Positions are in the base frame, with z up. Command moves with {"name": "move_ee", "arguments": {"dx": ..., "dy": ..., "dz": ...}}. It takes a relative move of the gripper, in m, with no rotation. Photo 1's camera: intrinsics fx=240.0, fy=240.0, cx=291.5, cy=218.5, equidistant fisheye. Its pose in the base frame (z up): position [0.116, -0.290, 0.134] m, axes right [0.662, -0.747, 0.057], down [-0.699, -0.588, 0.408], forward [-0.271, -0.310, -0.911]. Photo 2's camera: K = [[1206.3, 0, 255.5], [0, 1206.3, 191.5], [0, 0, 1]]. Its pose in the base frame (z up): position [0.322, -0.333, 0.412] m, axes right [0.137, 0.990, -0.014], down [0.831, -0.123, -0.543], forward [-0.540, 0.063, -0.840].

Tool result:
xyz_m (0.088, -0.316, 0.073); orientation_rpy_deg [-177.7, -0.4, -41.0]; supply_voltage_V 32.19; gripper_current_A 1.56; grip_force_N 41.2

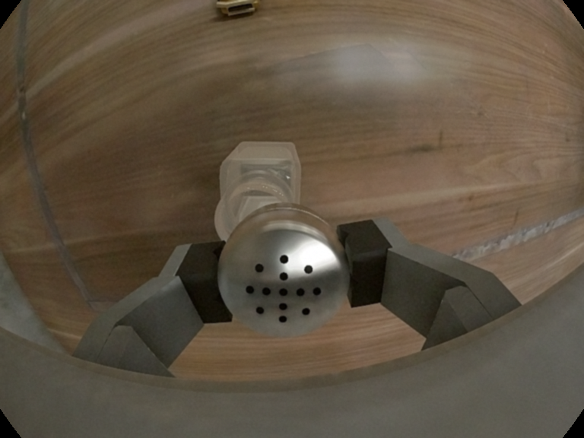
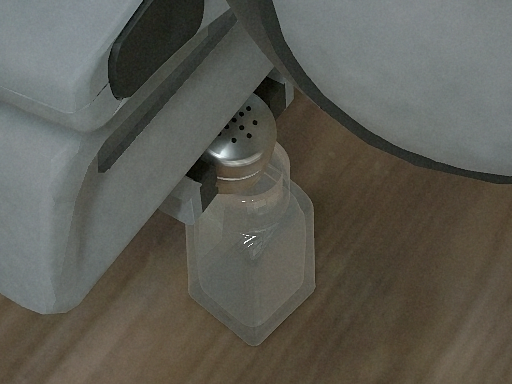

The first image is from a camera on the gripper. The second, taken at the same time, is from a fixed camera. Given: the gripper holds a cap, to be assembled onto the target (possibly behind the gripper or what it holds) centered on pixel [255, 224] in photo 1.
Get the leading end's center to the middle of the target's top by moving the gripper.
{"name": "move_ee", "arguments": {"dx": -0.004, "dy": 0.009, "dz": -0.018}}
